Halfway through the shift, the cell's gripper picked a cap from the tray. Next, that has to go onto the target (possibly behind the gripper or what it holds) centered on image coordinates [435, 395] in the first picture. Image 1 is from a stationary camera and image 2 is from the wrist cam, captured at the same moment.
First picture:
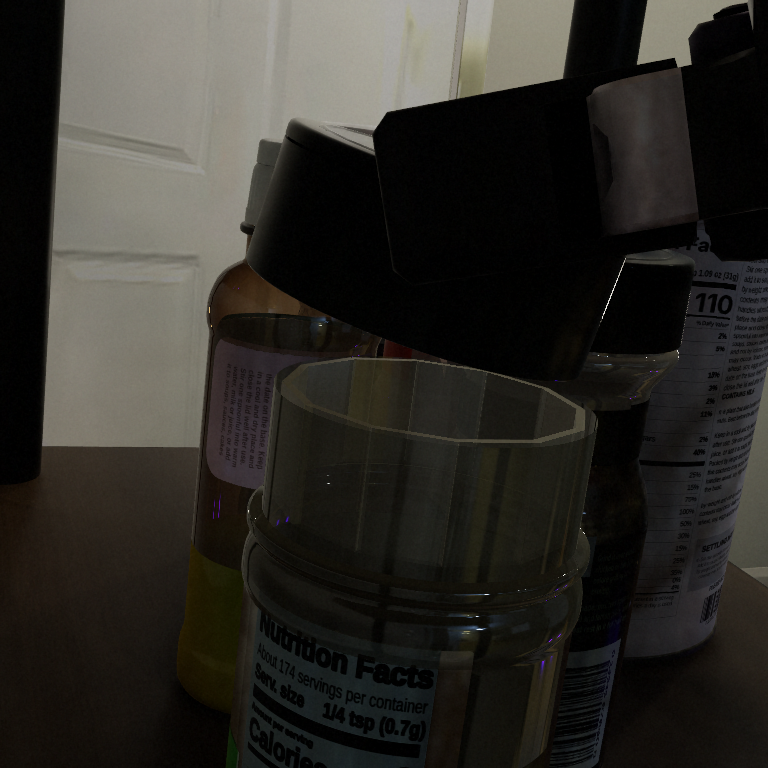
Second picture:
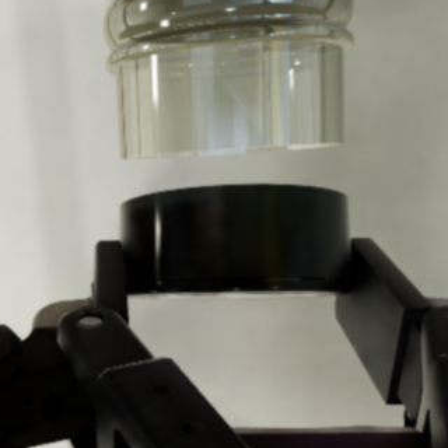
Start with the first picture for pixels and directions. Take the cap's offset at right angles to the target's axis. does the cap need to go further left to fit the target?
no

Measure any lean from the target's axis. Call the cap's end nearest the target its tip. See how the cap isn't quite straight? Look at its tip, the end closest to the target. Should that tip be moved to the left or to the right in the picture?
Right

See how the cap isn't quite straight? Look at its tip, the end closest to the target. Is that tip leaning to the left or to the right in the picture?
Left

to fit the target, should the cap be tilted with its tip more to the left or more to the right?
right
